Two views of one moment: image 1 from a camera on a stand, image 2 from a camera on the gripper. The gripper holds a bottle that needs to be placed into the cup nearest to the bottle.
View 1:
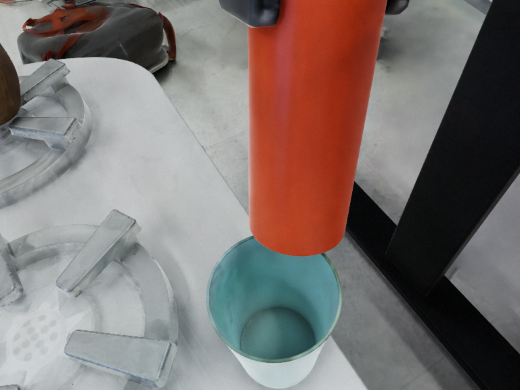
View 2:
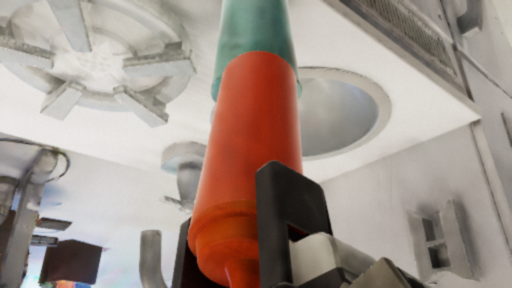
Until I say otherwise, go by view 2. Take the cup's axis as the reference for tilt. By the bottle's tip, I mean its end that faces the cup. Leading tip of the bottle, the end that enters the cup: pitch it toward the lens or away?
Toward the lens

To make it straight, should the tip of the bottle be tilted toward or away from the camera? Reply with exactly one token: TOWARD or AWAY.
TOWARD

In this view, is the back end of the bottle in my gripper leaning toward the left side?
Yes

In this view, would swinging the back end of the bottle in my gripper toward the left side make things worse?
Yes

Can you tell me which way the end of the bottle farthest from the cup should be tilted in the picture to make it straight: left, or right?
Right

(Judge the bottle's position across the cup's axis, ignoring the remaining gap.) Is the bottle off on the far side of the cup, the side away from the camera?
No

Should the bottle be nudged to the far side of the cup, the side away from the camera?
Yes

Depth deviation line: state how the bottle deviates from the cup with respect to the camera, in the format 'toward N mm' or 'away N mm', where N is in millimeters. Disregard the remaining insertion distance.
toward 22.3 mm

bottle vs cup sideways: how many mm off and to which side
1.3 mm, right
